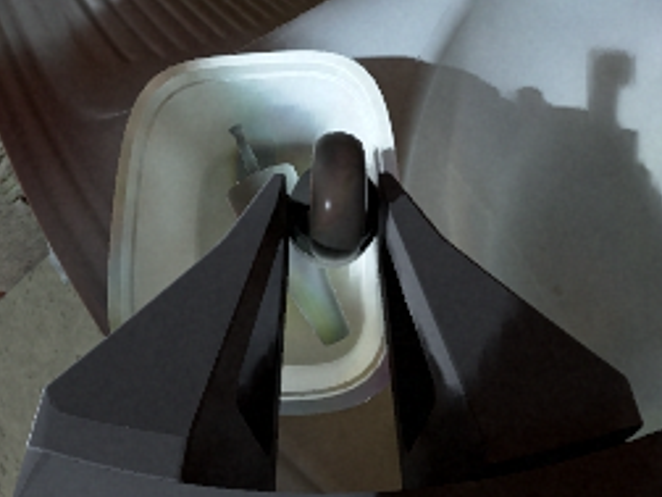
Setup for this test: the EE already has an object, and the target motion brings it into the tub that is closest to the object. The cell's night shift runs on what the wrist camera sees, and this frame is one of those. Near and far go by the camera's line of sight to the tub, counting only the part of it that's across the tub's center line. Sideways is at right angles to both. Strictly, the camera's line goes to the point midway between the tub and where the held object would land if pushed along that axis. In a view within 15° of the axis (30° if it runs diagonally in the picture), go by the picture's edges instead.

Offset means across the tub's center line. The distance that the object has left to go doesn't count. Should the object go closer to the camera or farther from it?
Farther
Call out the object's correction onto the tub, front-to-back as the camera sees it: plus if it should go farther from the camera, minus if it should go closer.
+15 mm
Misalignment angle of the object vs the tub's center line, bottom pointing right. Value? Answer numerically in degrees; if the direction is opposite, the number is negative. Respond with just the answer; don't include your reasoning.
-1
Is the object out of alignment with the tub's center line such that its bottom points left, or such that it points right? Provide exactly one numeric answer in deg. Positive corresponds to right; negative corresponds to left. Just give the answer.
-1
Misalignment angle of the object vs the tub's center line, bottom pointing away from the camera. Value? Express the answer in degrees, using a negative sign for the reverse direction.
6
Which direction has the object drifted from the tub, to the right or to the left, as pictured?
It has drifted to the right.
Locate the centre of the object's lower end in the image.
(330, 227)
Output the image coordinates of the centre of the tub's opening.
(248, 217)
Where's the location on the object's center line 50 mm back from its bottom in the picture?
(338, 185)
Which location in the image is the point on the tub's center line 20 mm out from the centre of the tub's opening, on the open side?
(232, 198)
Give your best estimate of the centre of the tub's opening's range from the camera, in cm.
14.0 cm
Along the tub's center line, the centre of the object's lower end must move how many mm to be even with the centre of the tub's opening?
4 mm
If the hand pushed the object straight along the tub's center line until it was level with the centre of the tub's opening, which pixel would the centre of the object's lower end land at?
(331, 230)
